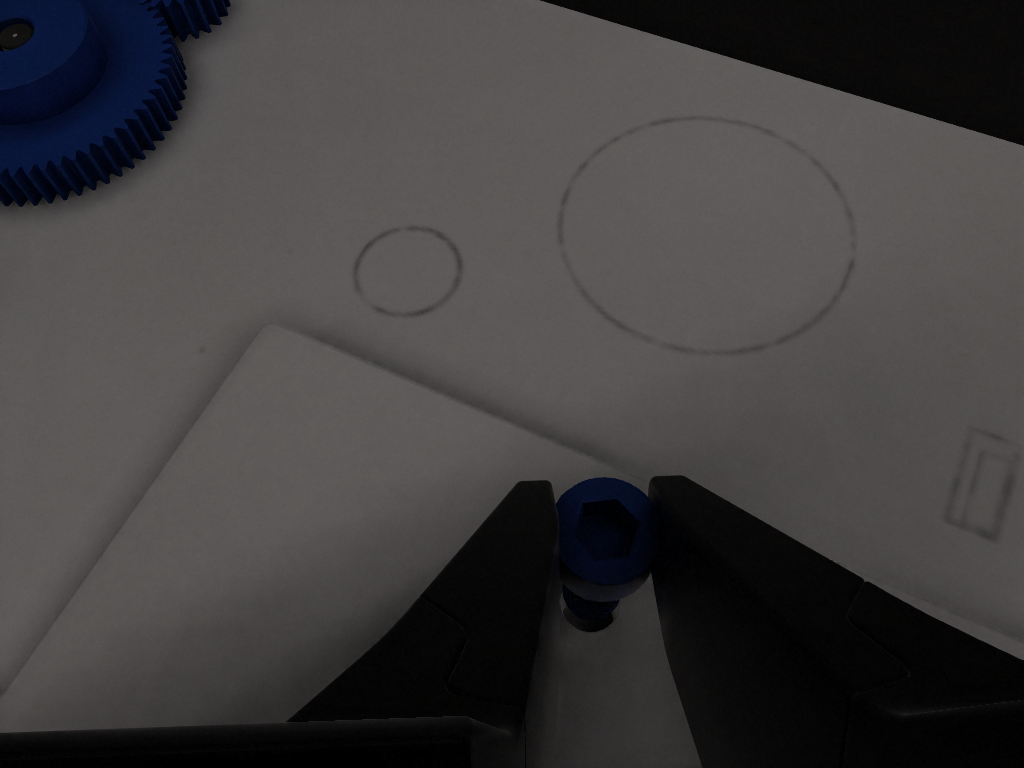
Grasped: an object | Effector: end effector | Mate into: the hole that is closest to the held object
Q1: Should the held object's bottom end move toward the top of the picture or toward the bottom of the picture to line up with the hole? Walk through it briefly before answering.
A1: Leading end at (591, 591), hole at (589, 602)
Gap along the axis ≈ 12.5 mm
Pushed straight in, it lands at (588, 612)
Its miss has a component of 9.9 px toward the bottom of the picture
Scale that way ≈ 6.44 px/mm
Offset = 9.9 / 6.44 = 1.5 mm
=> Up
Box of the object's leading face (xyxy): [562, 562, 620, 620]
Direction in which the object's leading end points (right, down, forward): [0.02, 0.46, 0.89]
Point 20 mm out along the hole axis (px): (594, 565)
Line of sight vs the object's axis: 15°
